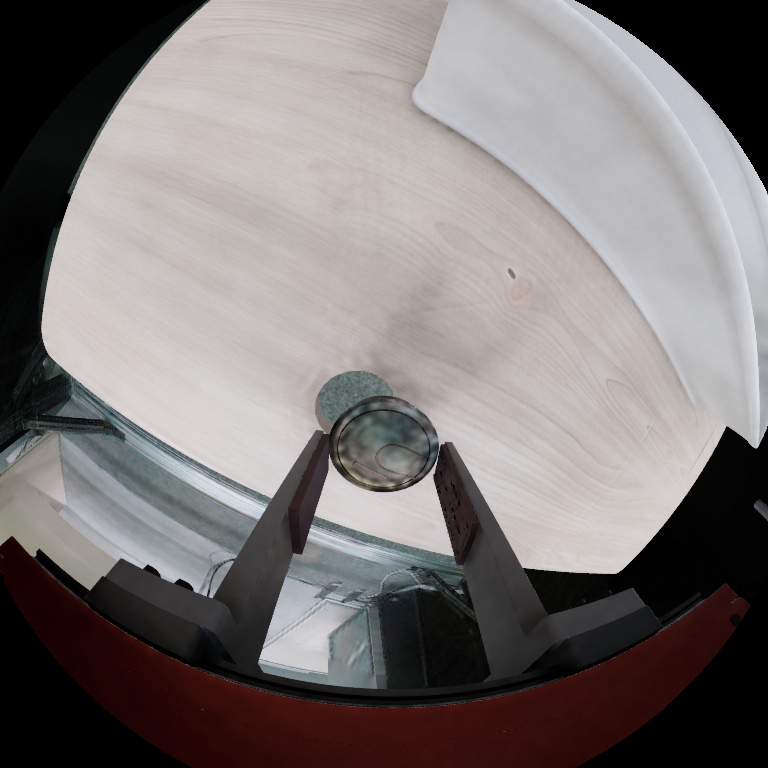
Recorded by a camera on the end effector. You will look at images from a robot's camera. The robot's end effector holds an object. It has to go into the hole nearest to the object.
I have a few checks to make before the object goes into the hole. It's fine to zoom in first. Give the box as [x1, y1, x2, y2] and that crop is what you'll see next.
[320, 320, 510, 510]
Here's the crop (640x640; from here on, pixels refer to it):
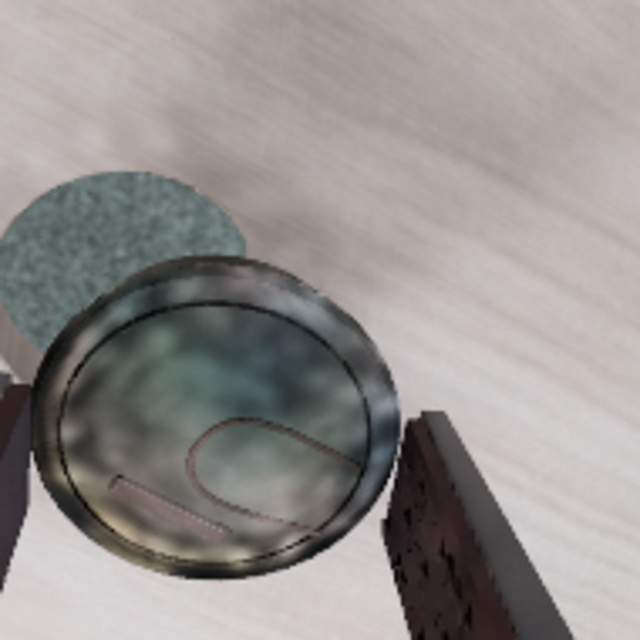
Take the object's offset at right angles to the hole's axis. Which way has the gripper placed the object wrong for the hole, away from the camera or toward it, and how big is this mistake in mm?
Away from the camera, 4.7 mm.
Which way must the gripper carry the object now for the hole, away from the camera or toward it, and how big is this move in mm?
Toward the camera, 4.7 mm.
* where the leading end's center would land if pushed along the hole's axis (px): x=198, y=321
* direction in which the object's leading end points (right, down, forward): [0.01, -0.34, 0.94]
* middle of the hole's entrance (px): x=122, y=304
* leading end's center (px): x=213, y=390
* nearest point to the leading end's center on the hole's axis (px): x=126, y=372
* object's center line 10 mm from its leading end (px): x=211, y=427
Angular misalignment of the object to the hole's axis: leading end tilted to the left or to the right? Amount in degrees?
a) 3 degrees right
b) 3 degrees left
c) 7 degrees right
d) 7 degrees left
c
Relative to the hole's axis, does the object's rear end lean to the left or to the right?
left
